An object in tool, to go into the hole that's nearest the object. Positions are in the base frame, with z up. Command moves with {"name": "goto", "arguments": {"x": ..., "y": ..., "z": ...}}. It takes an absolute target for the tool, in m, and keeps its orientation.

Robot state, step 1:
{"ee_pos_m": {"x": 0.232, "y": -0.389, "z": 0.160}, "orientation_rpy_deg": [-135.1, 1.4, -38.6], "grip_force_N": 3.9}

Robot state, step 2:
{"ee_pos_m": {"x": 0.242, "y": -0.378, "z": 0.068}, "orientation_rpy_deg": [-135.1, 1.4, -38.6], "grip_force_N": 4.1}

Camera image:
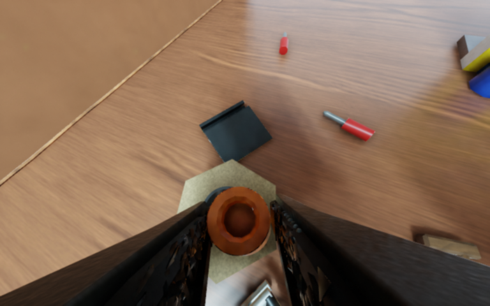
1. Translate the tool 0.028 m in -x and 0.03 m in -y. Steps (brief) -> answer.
Now at {"x": 0.242, "y": -0.378, "z": 0.068}
Move by {"x": -0.028, "y": -0.030, "z": 0.000}
x: 0.242 - 0.028 = 0.214
y: -0.378 - 0.030 = -0.408
z: 0.068 + 0.000 = 0.068
=> {"name": "goto", "arguments": {"x": 0.214, "y": -0.408, "z": 0.068}}

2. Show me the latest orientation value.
[-135.1, 1.4, -38.6]

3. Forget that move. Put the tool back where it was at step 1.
{"name": "goto", "arguments": {"x": 0.232, "y": -0.389, "z": 0.160}}
